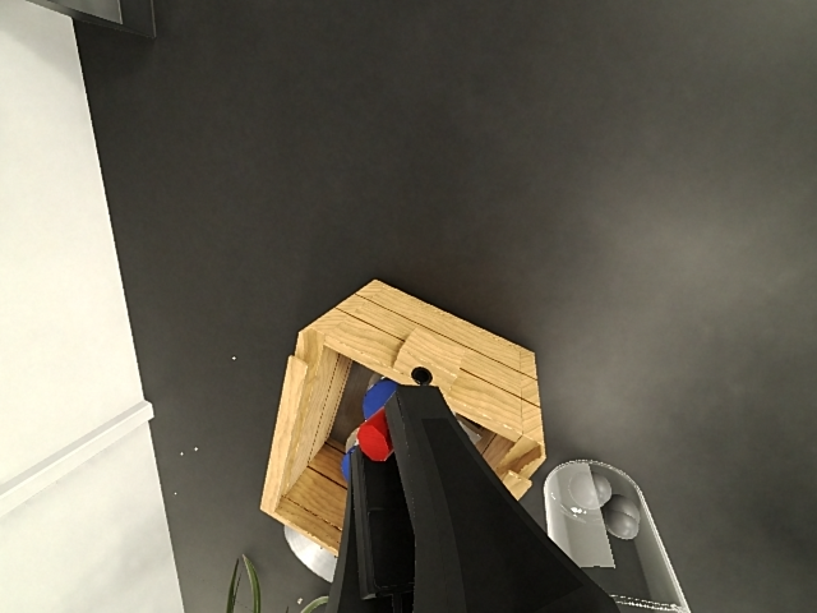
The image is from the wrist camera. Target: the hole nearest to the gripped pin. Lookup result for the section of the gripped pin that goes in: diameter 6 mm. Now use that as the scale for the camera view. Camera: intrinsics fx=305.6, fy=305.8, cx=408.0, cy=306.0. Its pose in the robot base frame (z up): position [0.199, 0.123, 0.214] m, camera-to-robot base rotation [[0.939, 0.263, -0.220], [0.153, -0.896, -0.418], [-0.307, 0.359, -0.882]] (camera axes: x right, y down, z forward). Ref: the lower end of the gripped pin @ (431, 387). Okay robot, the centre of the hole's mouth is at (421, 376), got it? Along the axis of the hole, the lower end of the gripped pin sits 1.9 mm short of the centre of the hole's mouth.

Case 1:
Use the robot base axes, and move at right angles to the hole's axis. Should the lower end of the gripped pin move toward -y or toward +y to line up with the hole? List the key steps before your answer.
Move to the right ≈ -6.3 mm, along [0.99, -0.16, 0.00]
Move further from the camera ≈ -2.0 mm, along [-0.16, -0.99, 0.00]
y: -6.3 × -0.16 + -2.0 × -0.99 = 3.0 mm
Answer: +y
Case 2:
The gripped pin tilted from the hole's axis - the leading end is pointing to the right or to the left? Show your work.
Leading end at (431, 387)
30 mm back along its center line: (396, 420)
If it were straight, that would be at (413, 431)
The difference has a component of 19.9 px to the left
At about 2.52 px/mm, that's 19.9 / 2.52 = 7.9 mm
Its rear end leans asin(7.9 / 30) = 15° that way, so its leading end points to the right
Answer: Right
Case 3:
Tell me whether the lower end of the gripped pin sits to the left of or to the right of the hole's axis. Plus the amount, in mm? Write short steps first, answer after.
Leading end at (431, 387), hole at (421, 376)
Gap along the axis ≈ 1.9 mm
Pushed straight in, it lands at (432, 384)
Its miss has a component of 13.1 px to the right
Scale that way ≈ 2.06 px/mm
Offset = 13.1 / 2.06 = 6.4 mm
Answer: Right, 6.4 mm
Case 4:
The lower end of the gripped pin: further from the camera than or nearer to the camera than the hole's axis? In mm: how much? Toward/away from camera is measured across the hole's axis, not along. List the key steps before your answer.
Leading end at (431, 387), hole at (421, 376)
Gap along the axis ≈ 1.9 mm
Pushed straight in, it lands at (432, 384)
Its miss has a component of 3.3 px further from the camera
Scale that way ≈ 1.64 px/mm
Offset = 3.3 / 1.64 = 2.0 mm
Answer: Further, 2.0 mm
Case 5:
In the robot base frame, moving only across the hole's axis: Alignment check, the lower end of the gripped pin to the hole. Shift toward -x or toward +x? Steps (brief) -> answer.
Move to the right ≈ -6.3 mm, along [0.99, -0.16, 0.00]
Move further from the camera ≈ -2.0 mm, along [-0.16, -0.99, 0.00]
x: -6.3 × 0.99 + -2.0 × -0.16 = -5.9 mm
Answer: -x
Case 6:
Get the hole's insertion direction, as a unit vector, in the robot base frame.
[0.00, 0.00, -1.00]
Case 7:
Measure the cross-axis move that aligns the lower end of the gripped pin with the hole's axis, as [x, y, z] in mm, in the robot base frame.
[-6.0, 3.0, 0.0]
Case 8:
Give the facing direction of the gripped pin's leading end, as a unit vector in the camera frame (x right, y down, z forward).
[0.53, -0.23, 0.82]
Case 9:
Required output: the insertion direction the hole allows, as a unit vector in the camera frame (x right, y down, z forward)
[0.31, -0.36, 0.88]
